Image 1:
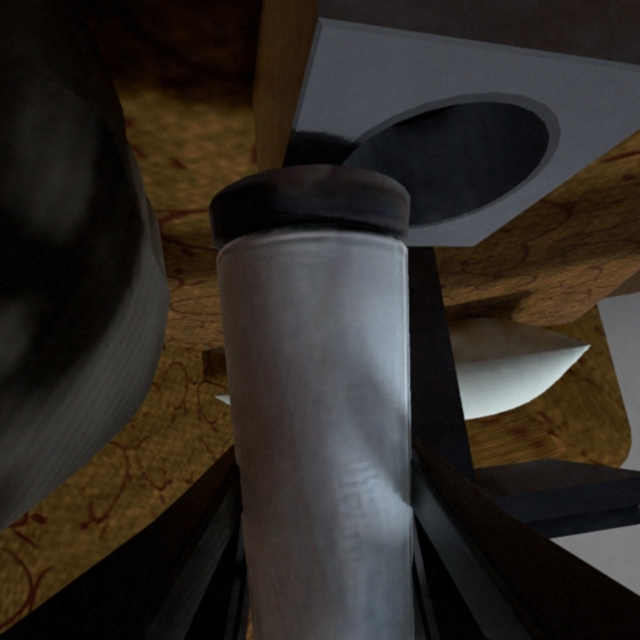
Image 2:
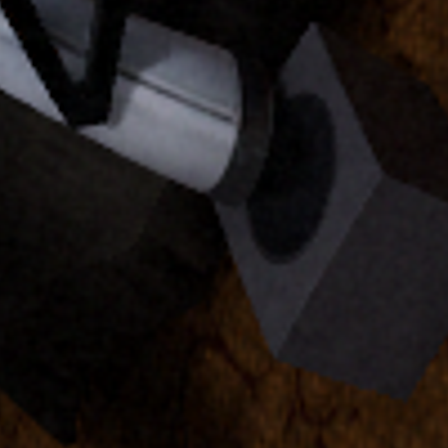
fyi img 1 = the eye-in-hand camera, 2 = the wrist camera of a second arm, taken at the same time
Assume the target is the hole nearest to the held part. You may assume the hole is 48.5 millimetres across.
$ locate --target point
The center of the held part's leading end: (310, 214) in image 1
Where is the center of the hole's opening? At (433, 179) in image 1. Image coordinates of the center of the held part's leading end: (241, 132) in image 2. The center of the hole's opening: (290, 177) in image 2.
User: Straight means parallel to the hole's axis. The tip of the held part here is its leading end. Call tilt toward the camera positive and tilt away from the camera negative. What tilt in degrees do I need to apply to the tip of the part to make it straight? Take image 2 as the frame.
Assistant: -4°
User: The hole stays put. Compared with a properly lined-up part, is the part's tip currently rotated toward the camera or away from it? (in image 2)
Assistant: The tip is rotated 4° toward the camera.
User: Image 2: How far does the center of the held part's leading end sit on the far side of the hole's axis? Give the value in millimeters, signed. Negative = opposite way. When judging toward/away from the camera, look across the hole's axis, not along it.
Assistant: 30
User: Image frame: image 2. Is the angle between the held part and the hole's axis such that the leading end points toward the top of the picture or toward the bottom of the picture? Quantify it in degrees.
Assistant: Up, 4°
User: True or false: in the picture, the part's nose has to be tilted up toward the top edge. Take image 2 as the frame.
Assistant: False
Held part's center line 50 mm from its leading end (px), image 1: (323, 430)
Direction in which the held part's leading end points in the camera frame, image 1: [-0.06, -0.99, 0.14]
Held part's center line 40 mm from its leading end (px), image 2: (136, 87)
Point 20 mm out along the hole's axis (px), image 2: (239, 152)
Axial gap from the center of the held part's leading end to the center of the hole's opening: 5 mm
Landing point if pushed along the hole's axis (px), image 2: (253, 138)
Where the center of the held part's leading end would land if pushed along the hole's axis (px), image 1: (308, 195)
